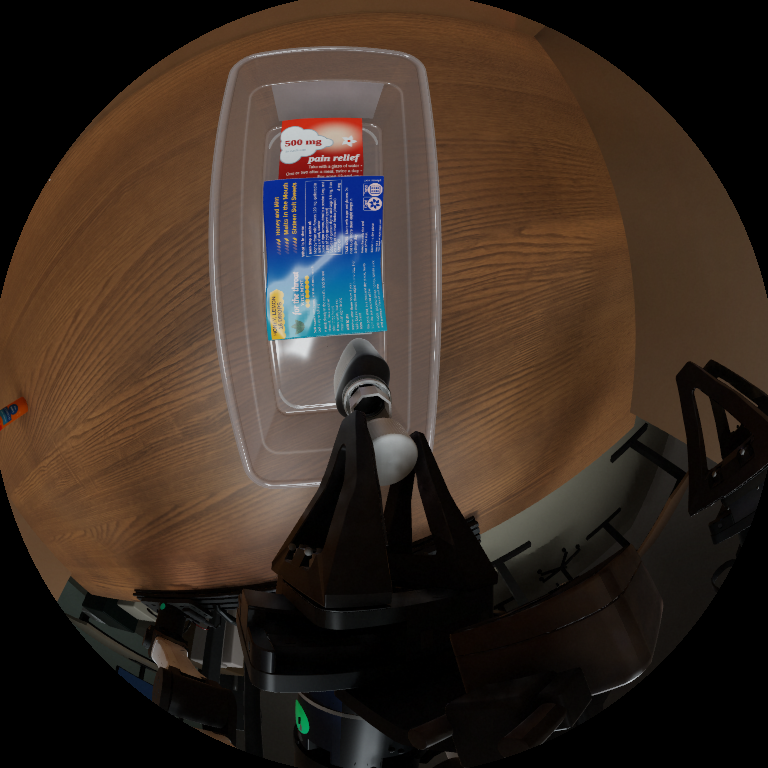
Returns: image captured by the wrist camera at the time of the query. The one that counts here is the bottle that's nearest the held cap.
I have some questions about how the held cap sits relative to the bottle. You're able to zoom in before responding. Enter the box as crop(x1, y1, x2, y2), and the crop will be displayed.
crop(310, 340, 450, 480)
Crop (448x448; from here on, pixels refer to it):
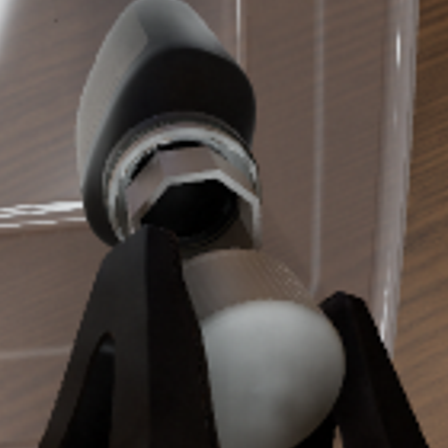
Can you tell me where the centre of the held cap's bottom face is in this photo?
(219, 334)
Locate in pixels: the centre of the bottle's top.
(198, 233)
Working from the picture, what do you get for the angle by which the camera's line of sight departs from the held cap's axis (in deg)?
36.4 degrees
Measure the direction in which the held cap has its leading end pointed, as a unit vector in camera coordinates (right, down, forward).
[-0.32, -0.32, 0.89]
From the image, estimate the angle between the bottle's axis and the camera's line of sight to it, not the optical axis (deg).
27.0 degrees
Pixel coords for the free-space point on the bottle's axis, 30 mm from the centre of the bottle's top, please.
(231, 320)
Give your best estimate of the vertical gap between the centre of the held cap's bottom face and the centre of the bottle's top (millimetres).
23.5 mm
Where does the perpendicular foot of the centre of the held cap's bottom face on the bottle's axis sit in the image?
(223, 298)
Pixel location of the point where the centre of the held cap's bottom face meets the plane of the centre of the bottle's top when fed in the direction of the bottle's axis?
(195, 265)
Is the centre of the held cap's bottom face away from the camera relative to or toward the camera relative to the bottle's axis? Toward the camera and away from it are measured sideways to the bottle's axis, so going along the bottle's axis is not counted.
Away
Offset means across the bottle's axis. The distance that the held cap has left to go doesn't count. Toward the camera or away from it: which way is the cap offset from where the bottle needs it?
Away
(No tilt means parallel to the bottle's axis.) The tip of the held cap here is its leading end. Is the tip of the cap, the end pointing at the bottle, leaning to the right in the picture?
No
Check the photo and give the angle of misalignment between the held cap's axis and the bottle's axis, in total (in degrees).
6.8 degrees
